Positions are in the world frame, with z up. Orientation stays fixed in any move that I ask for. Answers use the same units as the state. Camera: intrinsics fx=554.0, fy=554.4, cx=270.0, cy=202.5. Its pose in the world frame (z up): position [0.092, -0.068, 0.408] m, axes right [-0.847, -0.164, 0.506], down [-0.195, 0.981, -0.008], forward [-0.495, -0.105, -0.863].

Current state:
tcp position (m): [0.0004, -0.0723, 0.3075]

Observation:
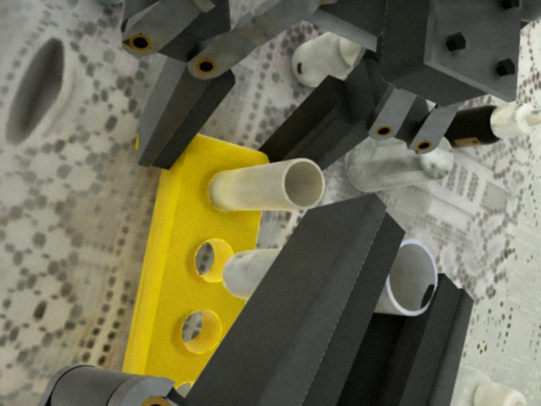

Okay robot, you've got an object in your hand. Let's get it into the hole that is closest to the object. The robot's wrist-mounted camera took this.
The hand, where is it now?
[0.0004, -0.0723, 0.3075]
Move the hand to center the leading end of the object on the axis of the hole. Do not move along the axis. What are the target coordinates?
[-0.0047, -0.0754, 0.3075]
